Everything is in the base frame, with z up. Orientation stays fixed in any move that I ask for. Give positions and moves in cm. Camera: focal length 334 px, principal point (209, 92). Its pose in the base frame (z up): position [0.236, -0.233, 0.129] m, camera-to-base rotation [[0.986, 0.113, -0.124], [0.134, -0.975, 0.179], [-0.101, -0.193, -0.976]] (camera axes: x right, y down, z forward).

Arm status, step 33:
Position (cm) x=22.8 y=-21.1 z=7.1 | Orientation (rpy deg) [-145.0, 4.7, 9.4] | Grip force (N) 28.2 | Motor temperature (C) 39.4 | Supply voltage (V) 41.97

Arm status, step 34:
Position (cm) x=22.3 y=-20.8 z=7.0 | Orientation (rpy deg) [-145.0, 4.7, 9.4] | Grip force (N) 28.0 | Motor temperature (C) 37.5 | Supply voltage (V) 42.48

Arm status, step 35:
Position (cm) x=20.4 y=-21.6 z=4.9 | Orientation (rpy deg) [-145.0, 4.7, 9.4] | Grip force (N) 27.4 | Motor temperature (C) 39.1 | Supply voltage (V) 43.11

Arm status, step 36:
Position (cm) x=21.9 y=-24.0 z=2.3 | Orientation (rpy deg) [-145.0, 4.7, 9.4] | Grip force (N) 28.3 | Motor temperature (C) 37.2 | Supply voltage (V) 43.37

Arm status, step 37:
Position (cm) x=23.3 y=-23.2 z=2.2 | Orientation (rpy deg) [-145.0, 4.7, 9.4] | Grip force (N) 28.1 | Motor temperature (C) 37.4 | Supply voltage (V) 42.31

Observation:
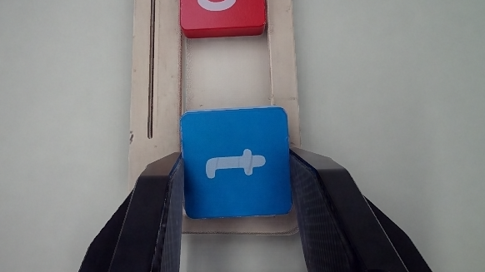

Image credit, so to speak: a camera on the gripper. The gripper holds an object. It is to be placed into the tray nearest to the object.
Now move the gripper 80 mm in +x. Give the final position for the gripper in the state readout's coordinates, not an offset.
x=31.3 y=-23.2 z=2.2
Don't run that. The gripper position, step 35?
x=20.4 y=-21.6 z=4.9
